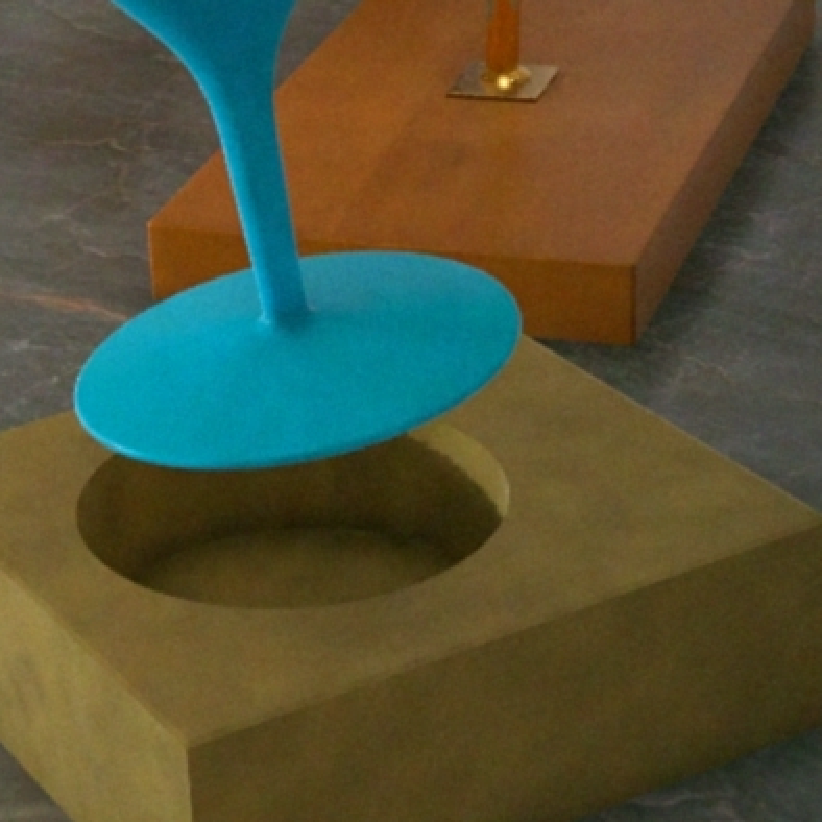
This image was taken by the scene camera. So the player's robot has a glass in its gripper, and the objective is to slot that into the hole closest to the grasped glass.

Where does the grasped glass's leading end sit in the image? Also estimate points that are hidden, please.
(295, 359)

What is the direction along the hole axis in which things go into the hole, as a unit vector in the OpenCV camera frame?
[0.10, 0.88, 0.47]

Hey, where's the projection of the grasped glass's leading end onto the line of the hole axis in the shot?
(278, 299)

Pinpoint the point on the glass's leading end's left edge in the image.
(75, 399)

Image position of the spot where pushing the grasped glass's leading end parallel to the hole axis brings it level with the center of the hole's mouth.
(307, 564)

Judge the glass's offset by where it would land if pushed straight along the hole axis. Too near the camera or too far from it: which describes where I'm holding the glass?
Too near the camera.

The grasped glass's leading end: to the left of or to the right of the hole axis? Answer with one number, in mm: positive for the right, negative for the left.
2.3

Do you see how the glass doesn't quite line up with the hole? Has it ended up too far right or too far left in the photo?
It's ended up too far right.

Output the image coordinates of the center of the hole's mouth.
(290, 498)

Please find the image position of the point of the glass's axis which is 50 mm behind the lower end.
(237, 82)

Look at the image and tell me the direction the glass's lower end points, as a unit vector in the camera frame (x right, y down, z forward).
[0.23, 0.86, 0.46]

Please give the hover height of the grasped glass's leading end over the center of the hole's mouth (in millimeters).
39.7 mm
